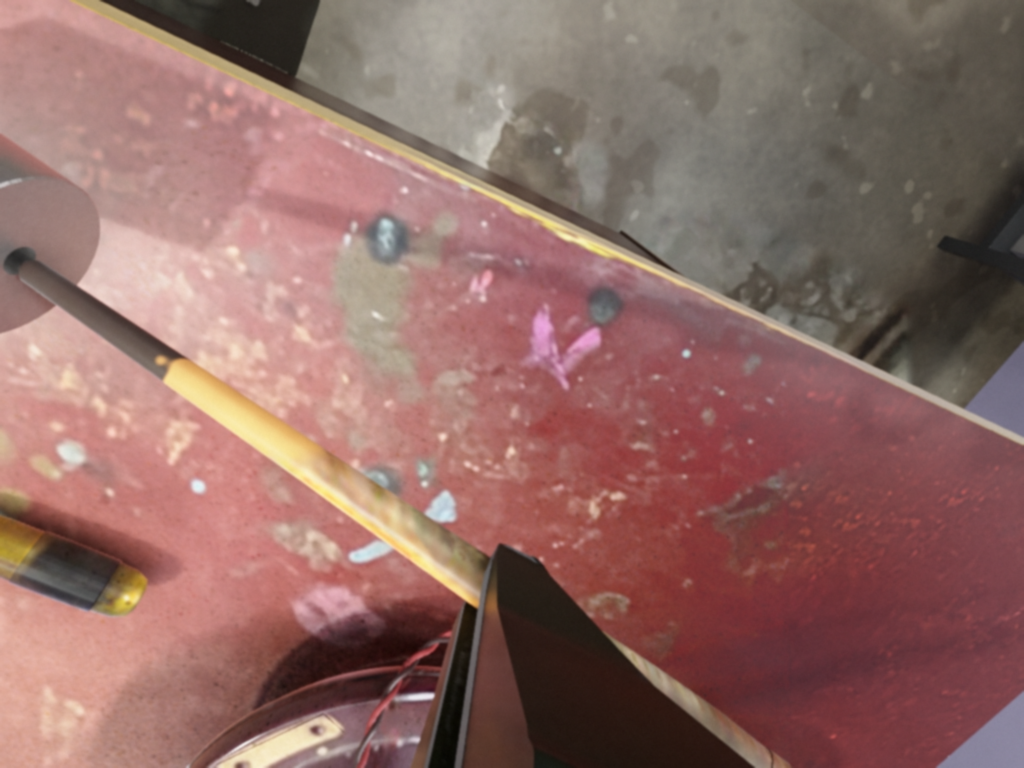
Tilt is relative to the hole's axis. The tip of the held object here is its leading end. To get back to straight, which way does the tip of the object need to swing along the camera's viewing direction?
Toward the camera
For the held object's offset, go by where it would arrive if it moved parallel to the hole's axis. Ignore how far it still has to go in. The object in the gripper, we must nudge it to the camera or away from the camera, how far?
To the camera, 1.7 mm.
